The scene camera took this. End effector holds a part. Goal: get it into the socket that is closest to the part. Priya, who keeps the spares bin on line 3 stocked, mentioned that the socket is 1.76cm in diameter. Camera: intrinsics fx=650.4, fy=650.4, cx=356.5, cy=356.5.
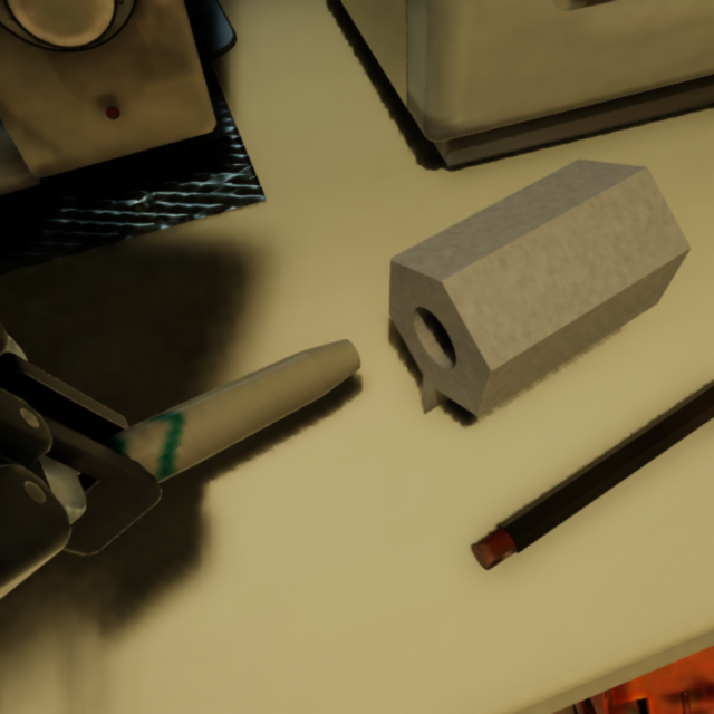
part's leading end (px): (352, 353)
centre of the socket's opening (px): (433, 338)
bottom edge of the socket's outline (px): (451, 369)
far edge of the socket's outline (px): (422, 344)
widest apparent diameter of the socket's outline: 71 px
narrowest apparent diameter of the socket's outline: 28 px
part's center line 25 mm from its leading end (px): (265, 396)
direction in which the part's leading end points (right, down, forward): [0.85, -0.42, 0.34]
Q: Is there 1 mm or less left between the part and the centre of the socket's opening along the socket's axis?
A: no
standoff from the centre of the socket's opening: 18 mm
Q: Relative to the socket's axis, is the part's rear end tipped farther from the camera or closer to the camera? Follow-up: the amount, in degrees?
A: 4 degrees closer
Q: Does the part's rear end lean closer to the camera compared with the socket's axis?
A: yes
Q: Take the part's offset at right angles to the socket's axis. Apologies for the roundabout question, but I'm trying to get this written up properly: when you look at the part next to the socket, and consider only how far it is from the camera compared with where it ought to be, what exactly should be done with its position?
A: Move it closer to the camera
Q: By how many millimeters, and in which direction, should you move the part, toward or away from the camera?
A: 9 mm toward the camera
